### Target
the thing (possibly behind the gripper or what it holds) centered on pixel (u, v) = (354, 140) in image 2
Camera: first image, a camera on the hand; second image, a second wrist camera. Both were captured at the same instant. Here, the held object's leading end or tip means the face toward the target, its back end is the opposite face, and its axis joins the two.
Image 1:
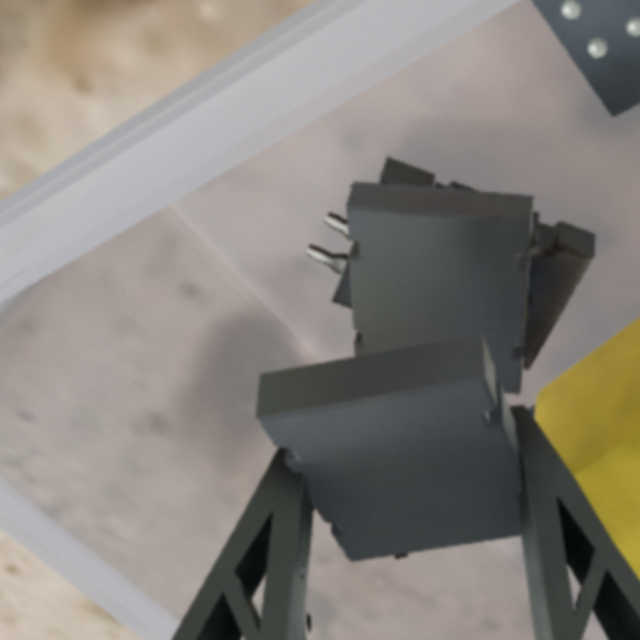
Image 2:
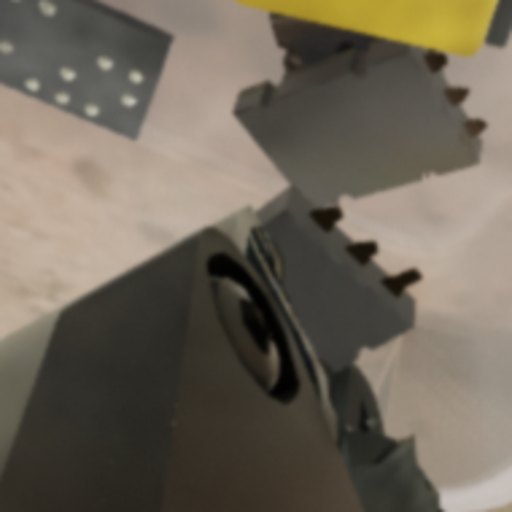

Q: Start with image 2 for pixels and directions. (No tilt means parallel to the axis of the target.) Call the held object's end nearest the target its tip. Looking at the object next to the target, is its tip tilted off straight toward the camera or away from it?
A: Its tip is tilted off away from the camera.
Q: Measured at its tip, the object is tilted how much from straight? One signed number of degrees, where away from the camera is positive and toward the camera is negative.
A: +13°
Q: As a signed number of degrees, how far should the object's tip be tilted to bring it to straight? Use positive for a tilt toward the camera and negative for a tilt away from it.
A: +13°
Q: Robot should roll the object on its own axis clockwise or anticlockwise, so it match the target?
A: clockwise
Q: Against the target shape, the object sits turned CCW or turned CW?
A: CCW
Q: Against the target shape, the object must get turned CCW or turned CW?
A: CW
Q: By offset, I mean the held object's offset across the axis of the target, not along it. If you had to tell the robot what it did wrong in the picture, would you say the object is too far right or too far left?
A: I'd say it's too far left.
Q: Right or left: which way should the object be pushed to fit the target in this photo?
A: It should be pushed to the right.
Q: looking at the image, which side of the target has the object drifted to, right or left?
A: left
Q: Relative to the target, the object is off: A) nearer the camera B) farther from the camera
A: B
